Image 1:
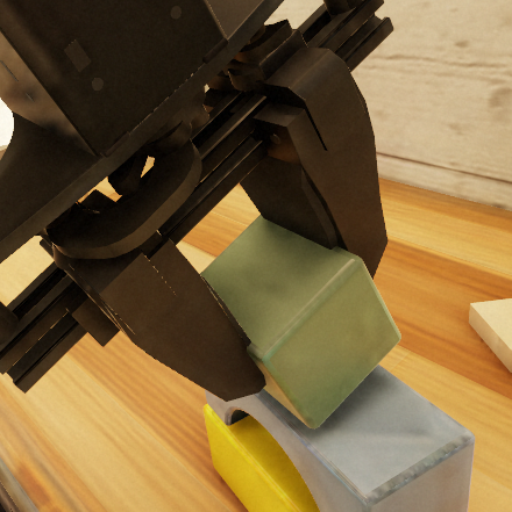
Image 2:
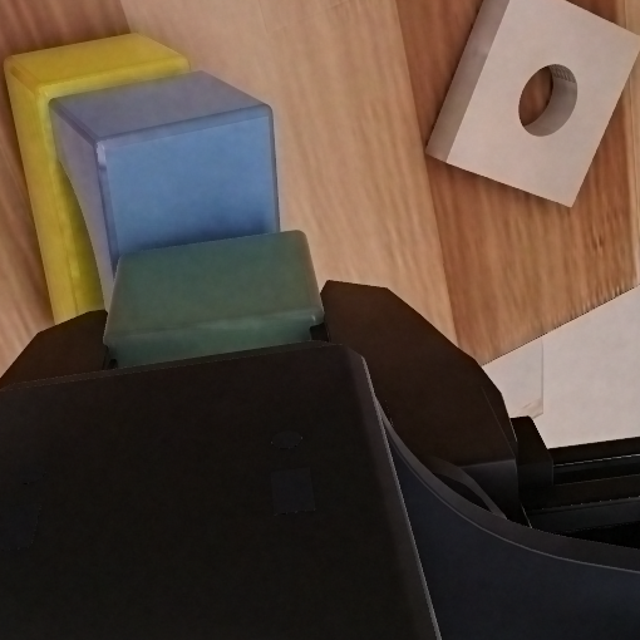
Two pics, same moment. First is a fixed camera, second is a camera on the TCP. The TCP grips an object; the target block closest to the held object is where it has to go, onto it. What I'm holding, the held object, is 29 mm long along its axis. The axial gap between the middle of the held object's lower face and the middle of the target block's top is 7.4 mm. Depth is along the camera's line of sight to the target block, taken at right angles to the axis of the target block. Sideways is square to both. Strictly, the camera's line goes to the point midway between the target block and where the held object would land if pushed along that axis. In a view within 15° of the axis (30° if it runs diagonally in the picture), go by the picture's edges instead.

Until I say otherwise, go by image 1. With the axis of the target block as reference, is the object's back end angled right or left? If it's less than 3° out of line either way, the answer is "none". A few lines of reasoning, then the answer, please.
Leading end at (311, 350)
20 mm back along its center line: (278, 301)
If it were straight, that would be at (306, 283)
The difference has a component of 29.0 px left
At about 4.86 px/mm, that's 29.0 / 4.86 = 6.0 mm
Its back end leans asin(6.0 / 20) = 17° that way, so its leading end points right
Final answer: left
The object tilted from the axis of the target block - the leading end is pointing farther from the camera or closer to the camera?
farther
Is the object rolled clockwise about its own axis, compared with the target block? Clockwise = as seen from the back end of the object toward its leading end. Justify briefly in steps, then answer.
Across its leading end, its midline runs from (269, 394) to (352, 308)
Matched to the target block, that would run from (266, 392) to (355, 309)
So it's rolled about 3° counterclockwise
Final answer: no
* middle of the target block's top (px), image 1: (312, 372)
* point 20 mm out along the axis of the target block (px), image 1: (307, 308)
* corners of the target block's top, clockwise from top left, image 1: (191, 329), (277, 287), (479, 433), (366, 504)
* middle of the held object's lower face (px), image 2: (223, 320)
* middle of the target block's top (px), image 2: (206, 300)
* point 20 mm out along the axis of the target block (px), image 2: (256, 351)
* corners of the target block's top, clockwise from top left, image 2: (93, 140), (275, 104), (296, 428), (144, 476)
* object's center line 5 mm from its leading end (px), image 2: (224, 334)
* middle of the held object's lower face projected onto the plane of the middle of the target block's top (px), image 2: (206, 302)
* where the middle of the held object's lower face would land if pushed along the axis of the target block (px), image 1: (312, 373)
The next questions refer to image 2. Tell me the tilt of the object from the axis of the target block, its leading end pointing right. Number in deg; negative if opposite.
18
